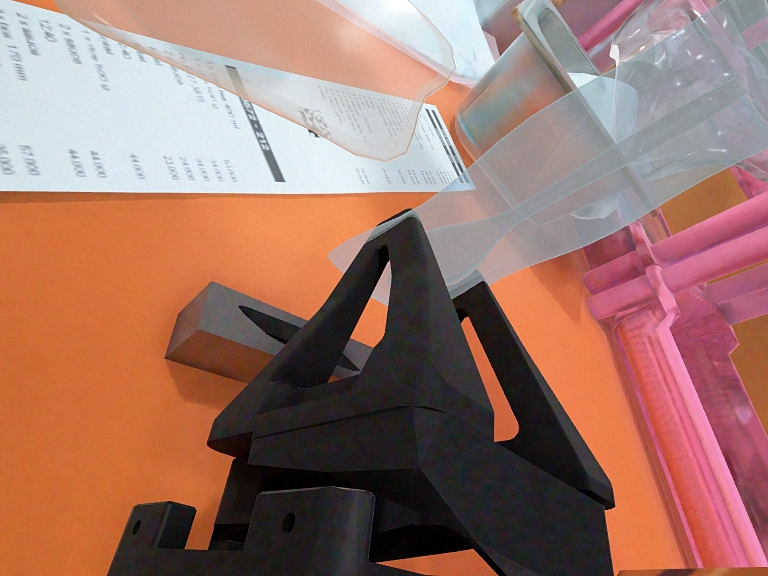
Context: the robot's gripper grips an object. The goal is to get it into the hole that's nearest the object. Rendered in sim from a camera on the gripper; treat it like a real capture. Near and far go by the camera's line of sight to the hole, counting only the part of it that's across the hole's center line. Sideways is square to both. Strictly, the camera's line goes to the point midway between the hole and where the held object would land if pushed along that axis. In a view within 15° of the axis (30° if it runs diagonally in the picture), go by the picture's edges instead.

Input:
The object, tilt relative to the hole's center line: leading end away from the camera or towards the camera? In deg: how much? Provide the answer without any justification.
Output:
towards, 9 degrees
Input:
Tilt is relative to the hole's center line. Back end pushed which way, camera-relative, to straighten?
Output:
Toward the camera.
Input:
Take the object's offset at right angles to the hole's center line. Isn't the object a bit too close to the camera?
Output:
No
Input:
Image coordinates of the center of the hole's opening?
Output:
(304, 340)
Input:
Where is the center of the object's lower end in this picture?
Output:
(375, 296)
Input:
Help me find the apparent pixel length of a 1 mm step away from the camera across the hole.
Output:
2.3
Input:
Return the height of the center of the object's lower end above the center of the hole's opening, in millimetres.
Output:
22.1 mm
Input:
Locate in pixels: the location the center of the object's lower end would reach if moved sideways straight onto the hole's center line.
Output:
(342, 317)
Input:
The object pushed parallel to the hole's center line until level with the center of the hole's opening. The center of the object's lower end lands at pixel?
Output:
(338, 318)
